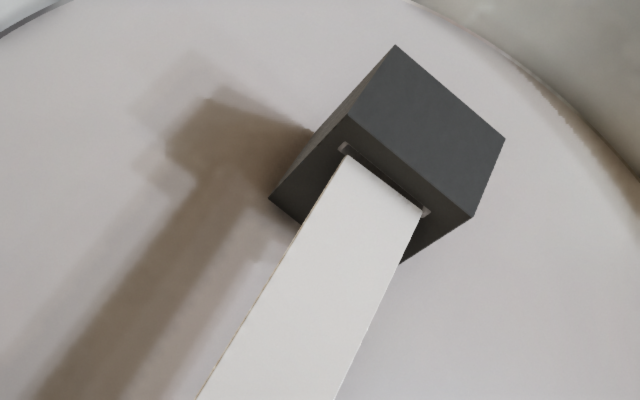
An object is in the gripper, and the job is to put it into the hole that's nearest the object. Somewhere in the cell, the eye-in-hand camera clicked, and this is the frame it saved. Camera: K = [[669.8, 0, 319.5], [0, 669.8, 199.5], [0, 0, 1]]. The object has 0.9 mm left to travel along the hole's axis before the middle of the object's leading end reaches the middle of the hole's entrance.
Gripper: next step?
It's lined up and straight, so slide it straight in.

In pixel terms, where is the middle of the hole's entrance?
(384, 180)

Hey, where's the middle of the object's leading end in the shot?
(384, 183)

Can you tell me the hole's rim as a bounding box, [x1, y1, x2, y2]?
[340, 143, 428, 215]

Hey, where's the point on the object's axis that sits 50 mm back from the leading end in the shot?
(333, 278)

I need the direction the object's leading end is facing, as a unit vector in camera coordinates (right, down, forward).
[0.42, -0.68, 0.61]

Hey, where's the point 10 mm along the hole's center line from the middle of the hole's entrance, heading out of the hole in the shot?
(375, 196)

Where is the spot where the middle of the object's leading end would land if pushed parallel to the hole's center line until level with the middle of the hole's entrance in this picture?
(385, 182)
